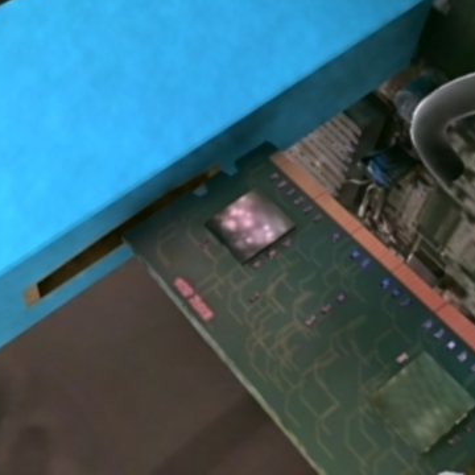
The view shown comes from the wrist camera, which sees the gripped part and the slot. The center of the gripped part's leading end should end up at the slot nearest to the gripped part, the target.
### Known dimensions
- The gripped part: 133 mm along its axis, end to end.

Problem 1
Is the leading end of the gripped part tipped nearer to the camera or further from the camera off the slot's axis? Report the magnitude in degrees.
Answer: 7° further
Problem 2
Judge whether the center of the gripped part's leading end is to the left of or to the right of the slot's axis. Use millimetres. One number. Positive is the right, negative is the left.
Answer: +13
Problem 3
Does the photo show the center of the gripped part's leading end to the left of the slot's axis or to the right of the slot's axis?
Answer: right
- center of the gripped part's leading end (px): (197, 187)
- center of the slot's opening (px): (127, 230)
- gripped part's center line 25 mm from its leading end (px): (299, 293)
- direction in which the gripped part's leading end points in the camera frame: [-0.60, -0.58, 0.56]
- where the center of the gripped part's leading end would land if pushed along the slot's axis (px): (190, 179)
